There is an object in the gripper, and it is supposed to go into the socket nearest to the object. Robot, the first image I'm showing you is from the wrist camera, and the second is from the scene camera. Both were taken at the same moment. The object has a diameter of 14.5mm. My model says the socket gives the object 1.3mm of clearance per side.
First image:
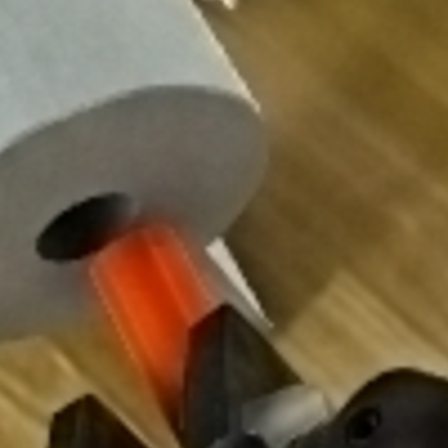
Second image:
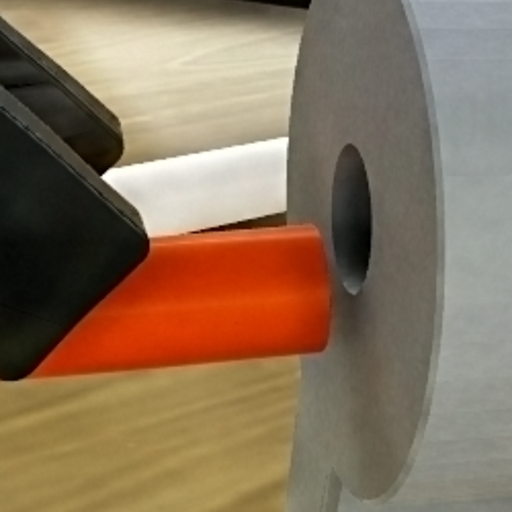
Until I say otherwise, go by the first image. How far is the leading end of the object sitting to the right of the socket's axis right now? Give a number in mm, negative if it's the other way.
4.4

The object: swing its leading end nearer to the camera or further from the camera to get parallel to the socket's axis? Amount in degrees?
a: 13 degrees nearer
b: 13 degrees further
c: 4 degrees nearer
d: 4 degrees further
d

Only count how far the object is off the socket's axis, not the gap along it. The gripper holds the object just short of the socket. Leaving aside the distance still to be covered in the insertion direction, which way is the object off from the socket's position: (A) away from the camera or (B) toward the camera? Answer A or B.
A

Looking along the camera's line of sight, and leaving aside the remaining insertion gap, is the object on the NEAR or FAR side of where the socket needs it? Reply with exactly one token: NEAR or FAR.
FAR
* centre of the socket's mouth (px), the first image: [87, 228]
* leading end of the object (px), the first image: [131, 251]
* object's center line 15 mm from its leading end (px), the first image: [173, 332]
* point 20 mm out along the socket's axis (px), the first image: [142, 336]
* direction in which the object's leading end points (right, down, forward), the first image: [-0.45, -0.83, 0.34]
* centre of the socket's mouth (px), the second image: [350, 218]
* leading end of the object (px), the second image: [318, 288]
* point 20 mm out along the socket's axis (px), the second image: [176, 224]
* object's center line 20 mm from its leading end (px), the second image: [140, 303]
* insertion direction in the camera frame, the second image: [0.94, 0.00, 0.33]
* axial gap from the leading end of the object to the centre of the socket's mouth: 3.6 mm
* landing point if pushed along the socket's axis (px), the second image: [348, 286]
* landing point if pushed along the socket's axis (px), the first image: [121, 232]
